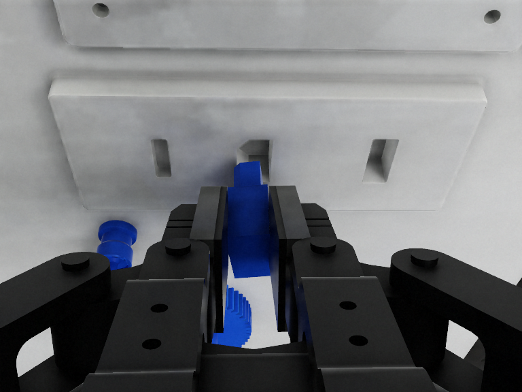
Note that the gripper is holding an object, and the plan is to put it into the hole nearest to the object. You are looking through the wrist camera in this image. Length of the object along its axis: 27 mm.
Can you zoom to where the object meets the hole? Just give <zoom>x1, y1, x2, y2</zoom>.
<zoom>150, 80, 340, 270</zoom>
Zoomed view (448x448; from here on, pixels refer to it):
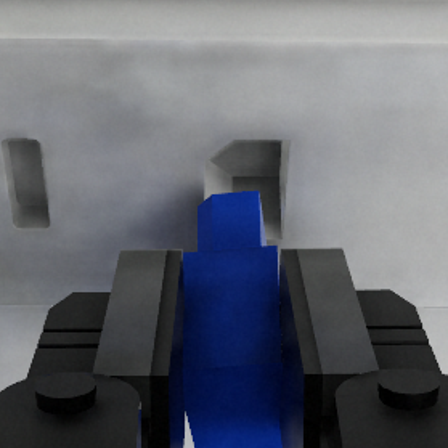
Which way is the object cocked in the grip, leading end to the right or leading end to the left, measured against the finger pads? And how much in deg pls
0°
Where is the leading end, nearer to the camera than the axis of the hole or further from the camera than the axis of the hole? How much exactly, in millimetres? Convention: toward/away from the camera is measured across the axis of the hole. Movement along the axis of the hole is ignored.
3.7 mm further
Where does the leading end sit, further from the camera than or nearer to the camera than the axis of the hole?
Further
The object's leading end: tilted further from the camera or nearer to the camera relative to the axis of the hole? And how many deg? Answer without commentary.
0°
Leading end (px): [234, 236]
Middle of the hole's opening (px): [246, 192]
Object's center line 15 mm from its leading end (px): [236, 333]
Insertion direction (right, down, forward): [-0.02, -0.79, 0.62]
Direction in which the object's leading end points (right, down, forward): [-0.03, -0.79, 0.61]
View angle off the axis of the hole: 49°
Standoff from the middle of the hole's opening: 4.0 mm
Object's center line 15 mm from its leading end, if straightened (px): [235, 333]
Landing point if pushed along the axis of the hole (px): [234, 211]
